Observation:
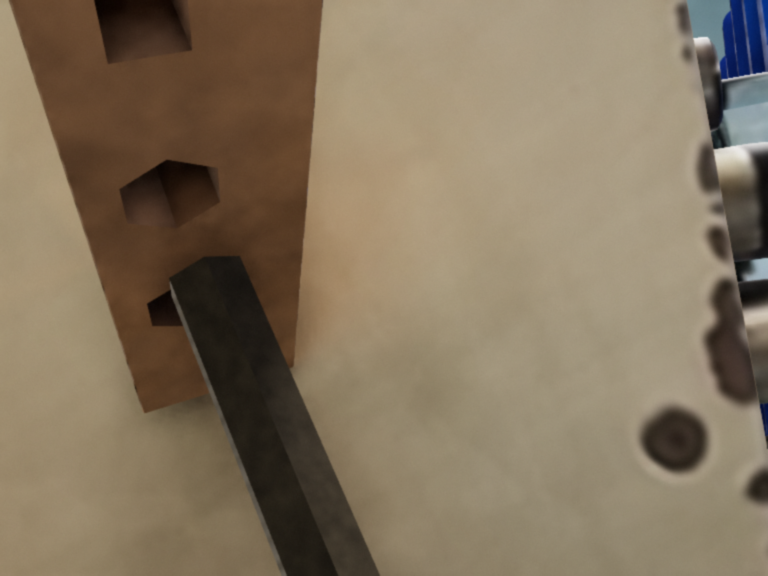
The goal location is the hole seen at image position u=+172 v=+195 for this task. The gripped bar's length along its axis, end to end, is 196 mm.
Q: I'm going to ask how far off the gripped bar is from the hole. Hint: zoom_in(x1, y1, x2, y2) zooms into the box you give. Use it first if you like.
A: zoom_in(0, 0, 460, 460)
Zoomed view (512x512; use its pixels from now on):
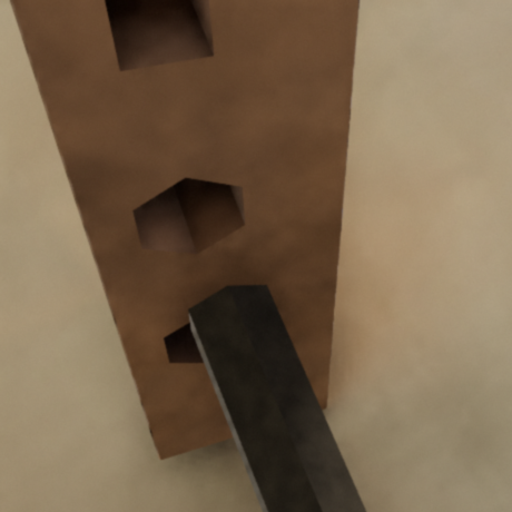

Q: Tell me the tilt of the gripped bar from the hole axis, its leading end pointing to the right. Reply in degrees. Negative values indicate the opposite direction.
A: -3

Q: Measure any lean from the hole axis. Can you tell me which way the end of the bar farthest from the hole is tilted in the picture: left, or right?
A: Right

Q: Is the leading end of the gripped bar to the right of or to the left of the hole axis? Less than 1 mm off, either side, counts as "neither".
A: neither

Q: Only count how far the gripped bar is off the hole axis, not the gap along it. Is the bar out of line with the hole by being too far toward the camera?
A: No

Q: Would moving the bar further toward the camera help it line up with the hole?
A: Yes

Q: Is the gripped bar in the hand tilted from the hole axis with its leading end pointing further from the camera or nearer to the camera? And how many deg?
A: 7 degrees nearer

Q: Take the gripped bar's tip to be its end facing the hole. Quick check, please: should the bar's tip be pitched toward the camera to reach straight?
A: No

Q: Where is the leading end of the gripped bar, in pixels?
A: (228, 307)

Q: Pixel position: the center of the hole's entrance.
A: (191, 218)

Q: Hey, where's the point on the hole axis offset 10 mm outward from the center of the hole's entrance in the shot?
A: (218, 293)

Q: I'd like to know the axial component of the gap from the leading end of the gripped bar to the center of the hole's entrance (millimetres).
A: 6

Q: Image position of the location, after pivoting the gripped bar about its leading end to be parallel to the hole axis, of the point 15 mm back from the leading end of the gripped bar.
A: (269, 423)

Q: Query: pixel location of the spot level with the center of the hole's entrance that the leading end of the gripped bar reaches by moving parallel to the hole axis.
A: (214, 266)
